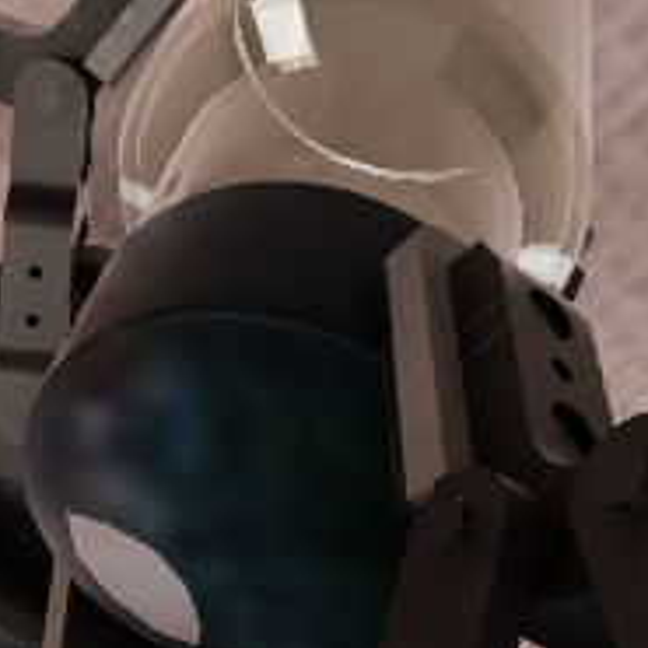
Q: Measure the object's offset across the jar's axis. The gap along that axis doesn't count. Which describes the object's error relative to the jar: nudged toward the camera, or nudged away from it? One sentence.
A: It's nudged away from the camera.
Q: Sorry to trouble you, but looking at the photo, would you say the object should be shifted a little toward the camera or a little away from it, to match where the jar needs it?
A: toward
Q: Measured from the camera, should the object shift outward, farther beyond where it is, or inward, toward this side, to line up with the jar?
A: Inward
